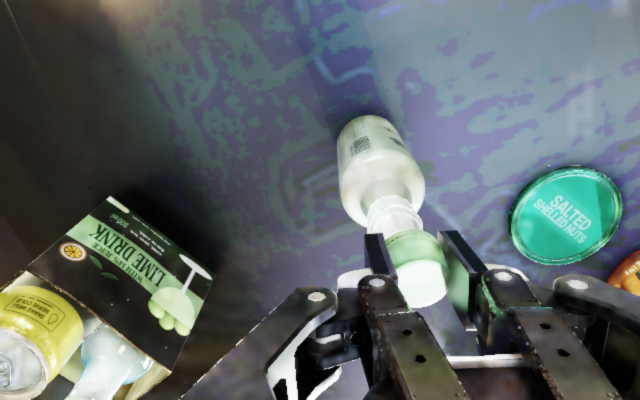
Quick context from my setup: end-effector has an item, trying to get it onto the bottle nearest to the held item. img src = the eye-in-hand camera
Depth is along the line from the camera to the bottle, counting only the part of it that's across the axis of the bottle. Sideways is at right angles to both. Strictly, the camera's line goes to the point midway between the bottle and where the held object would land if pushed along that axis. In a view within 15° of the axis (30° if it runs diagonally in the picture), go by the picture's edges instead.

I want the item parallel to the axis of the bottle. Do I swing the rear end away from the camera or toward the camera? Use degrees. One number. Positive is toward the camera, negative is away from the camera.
6

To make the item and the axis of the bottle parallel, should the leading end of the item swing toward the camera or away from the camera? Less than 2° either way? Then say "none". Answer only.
Away

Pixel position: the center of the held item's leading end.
(409, 254)

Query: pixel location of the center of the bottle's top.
(401, 250)

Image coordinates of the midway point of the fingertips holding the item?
(409, 254)

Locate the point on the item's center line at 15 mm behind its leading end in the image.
(416, 278)

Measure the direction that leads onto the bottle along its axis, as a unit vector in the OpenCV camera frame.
[0.02, -0.40, 0.92]

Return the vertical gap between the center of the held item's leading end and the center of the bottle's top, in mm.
3.9 mm

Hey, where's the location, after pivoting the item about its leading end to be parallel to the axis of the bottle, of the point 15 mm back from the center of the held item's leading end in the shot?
(416, 274)

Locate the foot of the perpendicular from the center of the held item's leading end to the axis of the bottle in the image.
(402, 255)

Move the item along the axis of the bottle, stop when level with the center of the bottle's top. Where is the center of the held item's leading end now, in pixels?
(407, 249)
